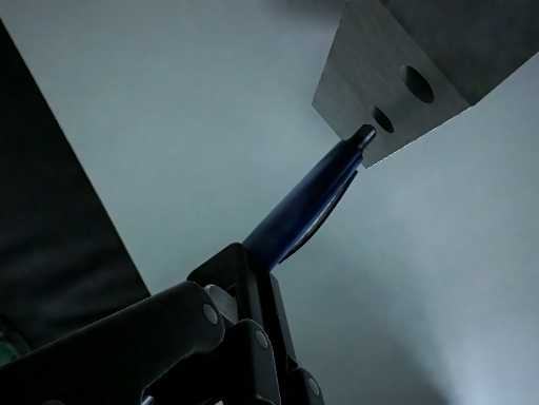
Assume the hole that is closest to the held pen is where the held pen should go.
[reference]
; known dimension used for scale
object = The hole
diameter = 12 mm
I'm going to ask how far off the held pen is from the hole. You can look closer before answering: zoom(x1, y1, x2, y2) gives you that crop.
zoom(270, 70, 430, 230)
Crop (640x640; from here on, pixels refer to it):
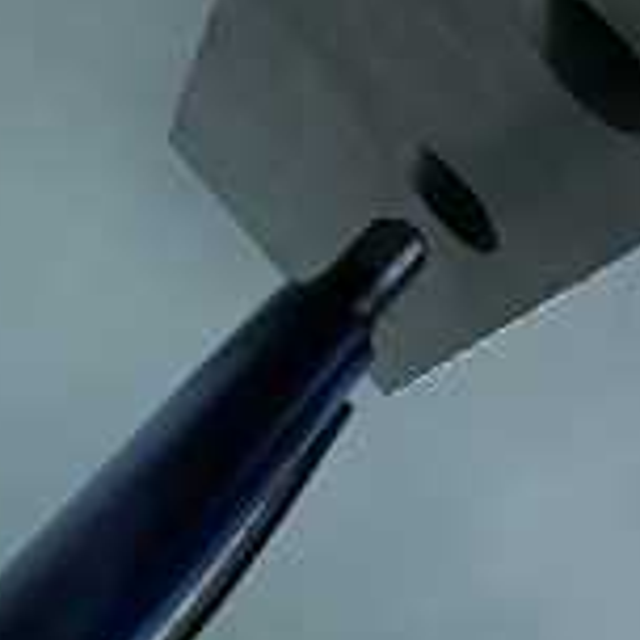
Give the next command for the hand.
Tilt the held pen's rear end 7.8° toward the top of the picture and 8.4° further from the camera, pivoting on its leading end. Shift the held pen 3.8 mm nearer to the camera. Then guide it straight in.
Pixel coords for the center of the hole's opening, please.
(446, 196)
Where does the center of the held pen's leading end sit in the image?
(410, 230)
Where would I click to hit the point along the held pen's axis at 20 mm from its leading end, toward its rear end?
(258, 401)
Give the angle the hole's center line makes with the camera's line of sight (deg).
72.7
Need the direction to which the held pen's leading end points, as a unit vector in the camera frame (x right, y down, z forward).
[0.66, -0.73, 0.18]
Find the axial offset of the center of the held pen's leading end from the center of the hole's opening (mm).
3.0
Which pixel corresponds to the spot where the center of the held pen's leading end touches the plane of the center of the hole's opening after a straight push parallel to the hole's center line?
(438, 207)
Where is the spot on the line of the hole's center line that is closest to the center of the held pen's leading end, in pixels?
(418, 220)
